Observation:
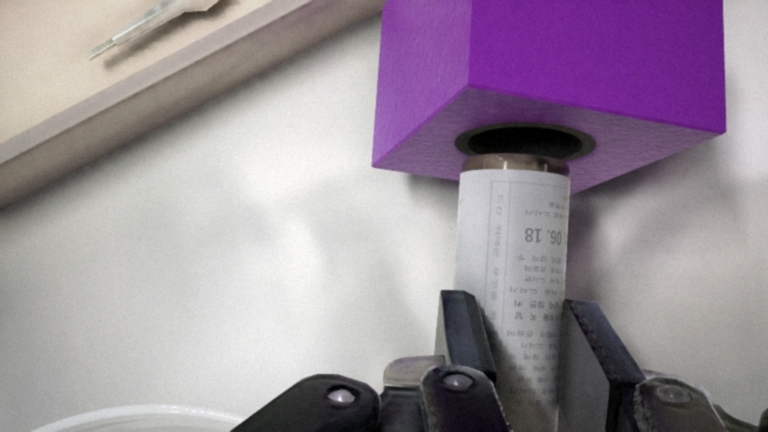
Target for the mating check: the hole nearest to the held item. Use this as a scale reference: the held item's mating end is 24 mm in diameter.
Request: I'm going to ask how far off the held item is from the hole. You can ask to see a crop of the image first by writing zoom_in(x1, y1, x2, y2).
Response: zoom_in(290, 42, 680, 432)
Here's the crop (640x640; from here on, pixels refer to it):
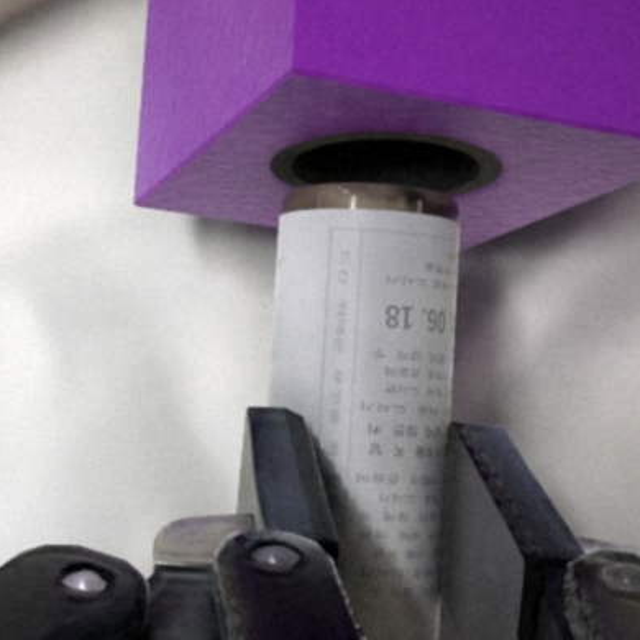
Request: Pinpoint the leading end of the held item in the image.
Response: (370, 194)
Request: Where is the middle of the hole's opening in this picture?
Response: (384, 169)
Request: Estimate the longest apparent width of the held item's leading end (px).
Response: 176 px
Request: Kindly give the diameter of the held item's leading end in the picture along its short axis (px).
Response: 27 px
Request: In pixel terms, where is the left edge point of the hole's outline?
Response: (290, 168)
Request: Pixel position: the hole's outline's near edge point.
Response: (385, 138)
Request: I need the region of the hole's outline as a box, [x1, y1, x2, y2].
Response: [290, 138, 479, 196]
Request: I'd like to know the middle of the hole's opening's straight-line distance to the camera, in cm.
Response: 17.7 cm
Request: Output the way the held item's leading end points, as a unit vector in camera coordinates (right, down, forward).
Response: [0.07, -0.99, 0.08]
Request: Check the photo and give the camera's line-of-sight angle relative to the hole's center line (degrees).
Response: 72.2°
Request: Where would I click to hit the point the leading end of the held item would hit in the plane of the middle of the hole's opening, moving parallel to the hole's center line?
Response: (371, 169)
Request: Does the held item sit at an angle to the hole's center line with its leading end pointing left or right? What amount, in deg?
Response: Right, 1.2°
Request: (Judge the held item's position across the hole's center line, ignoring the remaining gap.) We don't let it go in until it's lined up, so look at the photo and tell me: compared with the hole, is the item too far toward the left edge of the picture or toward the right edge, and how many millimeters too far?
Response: Toward the left edge, 2 mm
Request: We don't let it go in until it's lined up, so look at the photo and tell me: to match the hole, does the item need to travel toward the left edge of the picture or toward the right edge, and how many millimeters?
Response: Toward the right edge, 2 mm
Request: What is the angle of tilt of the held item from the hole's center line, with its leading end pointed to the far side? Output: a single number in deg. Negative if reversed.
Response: -7.7
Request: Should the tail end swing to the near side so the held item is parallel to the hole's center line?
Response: Yes
